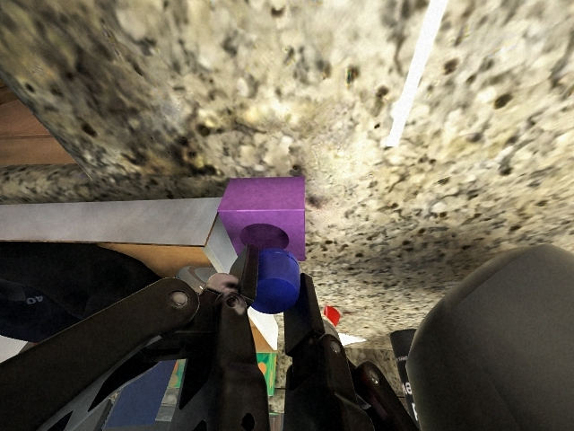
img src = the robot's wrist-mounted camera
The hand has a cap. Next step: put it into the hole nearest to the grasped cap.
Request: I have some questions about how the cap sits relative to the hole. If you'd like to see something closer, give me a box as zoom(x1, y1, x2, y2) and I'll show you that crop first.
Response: zoom(240, 190, 370, 320)
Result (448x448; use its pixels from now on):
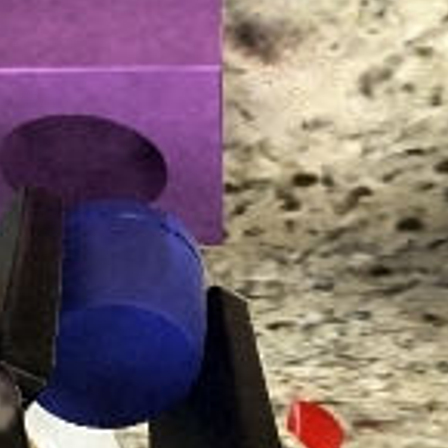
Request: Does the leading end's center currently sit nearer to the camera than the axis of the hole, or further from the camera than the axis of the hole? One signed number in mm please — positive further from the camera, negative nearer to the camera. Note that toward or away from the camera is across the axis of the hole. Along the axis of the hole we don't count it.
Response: +0.9
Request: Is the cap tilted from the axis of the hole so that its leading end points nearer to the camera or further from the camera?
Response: further
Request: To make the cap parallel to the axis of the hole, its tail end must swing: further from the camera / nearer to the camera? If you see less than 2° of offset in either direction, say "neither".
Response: further
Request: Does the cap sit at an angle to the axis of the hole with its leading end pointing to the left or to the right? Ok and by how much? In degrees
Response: left, 3°
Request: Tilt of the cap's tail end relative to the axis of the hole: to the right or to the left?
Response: right
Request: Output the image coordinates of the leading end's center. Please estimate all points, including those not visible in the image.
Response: (111, 270)
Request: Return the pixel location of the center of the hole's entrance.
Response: (82, 170)
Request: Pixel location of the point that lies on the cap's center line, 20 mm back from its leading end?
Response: (110, 362)
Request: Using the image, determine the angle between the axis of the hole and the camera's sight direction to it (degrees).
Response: 53°
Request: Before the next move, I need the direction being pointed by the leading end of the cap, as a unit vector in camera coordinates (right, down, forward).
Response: [-0.06, -0.43, 0.90]
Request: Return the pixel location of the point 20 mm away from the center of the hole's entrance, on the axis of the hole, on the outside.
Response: (66, 264)
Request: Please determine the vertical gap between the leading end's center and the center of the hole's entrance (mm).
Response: 19.6 mm
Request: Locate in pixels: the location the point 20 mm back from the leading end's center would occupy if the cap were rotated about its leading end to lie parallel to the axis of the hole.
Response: (97, 388)
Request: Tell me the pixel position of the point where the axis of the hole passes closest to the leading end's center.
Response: (67, 262)
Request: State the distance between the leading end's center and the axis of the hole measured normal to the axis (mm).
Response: 7.8 mm
